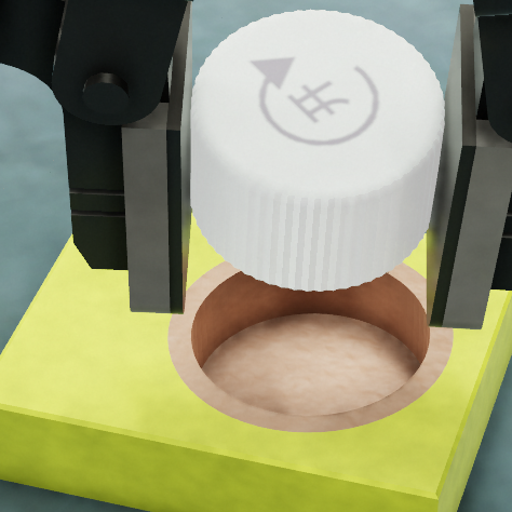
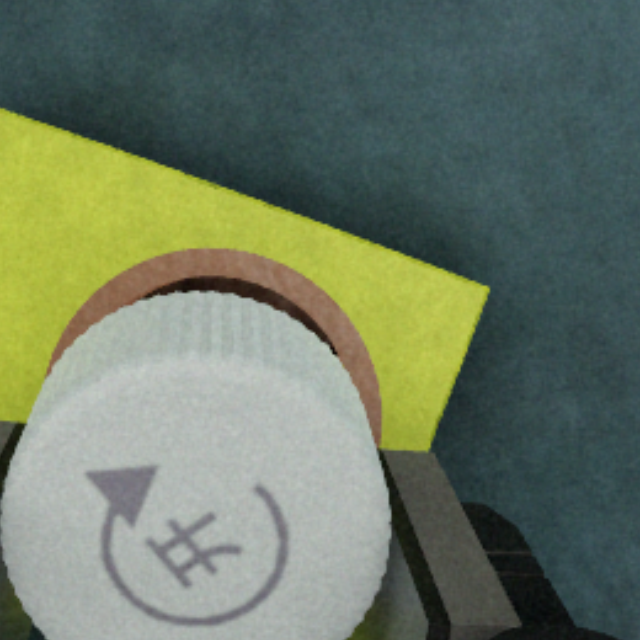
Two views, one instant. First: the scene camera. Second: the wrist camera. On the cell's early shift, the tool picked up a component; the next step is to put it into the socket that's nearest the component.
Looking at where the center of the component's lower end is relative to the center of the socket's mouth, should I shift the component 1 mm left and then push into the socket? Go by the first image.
Not yet. Tilt the component's back end 3° left and 13° away from the camera, pivoting on its leading end. Then make that move, and slide it straight in.
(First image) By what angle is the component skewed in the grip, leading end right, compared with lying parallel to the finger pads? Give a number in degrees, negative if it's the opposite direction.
0
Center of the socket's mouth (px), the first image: (310, 332)
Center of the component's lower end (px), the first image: (311, 193)
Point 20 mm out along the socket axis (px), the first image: (308, 218)
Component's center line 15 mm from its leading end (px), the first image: (317, 117)
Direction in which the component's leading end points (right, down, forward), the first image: [-0.05, 0.54, 0.84]
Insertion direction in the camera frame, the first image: [0.01, 0.72, 0.70]
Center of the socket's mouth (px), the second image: (209, 420)
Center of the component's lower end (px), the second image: (199, 455)
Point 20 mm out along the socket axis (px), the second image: (196, 448)
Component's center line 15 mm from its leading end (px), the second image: (195, 526)
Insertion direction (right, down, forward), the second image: [0.03, -0.09, 1.00]
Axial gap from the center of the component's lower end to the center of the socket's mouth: 24 mm
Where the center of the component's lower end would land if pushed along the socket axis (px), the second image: (214, 421)
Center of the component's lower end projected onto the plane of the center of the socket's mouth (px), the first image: (314, 332)
